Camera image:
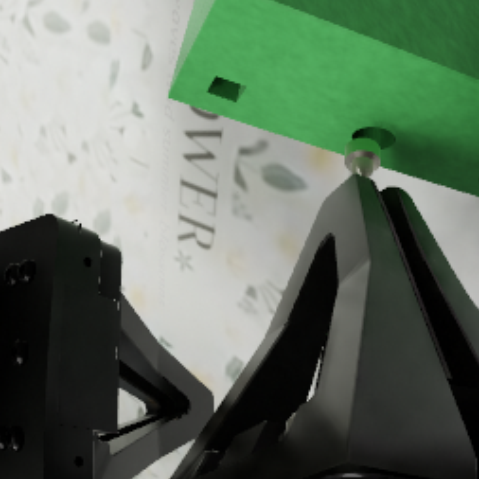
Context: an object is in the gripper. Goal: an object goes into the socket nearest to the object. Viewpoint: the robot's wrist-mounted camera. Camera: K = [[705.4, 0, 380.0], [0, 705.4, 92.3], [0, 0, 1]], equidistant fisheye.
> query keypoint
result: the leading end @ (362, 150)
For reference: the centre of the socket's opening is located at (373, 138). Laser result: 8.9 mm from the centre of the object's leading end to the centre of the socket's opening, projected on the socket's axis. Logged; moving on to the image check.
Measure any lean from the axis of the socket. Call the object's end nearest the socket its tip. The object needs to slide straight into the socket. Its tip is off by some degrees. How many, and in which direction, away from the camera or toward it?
13 degrees, away from the camera.
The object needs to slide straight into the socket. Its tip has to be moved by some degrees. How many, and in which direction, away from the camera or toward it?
13 degrees, toward the camera.
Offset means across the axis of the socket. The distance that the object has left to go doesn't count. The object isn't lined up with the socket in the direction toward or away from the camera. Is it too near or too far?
Too near
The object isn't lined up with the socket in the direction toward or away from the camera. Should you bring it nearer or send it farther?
Farther
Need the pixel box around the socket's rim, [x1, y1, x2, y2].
[351, 126, 395, 149]
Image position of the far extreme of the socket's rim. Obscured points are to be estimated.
(372, 149)
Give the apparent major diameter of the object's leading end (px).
35
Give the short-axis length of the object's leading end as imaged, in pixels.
24
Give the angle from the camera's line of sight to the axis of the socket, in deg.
59
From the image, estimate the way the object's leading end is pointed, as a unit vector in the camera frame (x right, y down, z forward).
[-0.01, -0.67, 0.74]
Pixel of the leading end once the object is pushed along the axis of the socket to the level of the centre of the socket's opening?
(365, 118)
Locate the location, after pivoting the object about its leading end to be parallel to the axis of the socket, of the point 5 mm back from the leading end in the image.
(361, 168)
